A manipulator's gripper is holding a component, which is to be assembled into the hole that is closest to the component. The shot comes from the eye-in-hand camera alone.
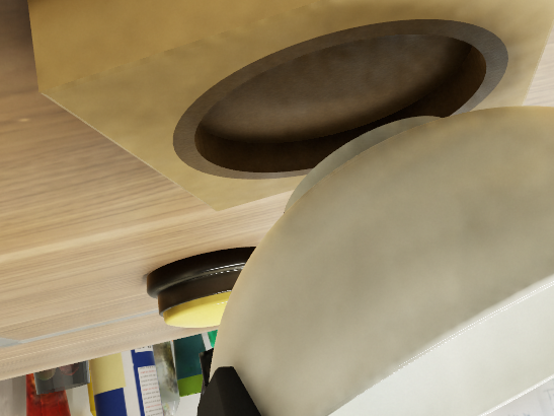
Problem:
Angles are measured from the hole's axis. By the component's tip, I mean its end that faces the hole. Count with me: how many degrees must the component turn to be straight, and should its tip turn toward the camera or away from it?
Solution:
11 degrees, toward the camera.
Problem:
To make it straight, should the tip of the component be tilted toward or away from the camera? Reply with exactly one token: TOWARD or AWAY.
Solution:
TOWARD
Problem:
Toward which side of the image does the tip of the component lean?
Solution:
Left
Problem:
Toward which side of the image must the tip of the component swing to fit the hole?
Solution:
Right
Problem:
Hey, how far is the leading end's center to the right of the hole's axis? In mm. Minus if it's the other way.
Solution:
3.6
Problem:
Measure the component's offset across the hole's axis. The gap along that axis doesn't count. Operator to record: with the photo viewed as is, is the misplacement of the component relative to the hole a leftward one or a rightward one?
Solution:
Rightward
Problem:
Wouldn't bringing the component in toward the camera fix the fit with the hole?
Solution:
Yes
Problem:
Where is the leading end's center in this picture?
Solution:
(372, 184)
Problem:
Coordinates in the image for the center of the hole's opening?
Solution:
(340, 116)
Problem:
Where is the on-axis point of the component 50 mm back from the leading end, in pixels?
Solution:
(463, 334)
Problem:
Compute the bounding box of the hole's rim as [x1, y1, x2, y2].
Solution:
[194, 34, 486, 172]
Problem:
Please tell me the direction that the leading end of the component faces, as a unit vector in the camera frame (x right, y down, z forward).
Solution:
[-0.41, -0.77, 0.49]
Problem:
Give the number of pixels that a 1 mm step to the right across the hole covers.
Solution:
3.7
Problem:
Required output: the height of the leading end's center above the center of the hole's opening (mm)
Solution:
14.9 mm
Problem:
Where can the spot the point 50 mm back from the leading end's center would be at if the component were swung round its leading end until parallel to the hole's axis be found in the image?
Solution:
(421, 355)
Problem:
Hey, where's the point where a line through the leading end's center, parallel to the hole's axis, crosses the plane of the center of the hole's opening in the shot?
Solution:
(359, 138)
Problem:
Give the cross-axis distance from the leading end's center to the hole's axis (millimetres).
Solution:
22.5 mm
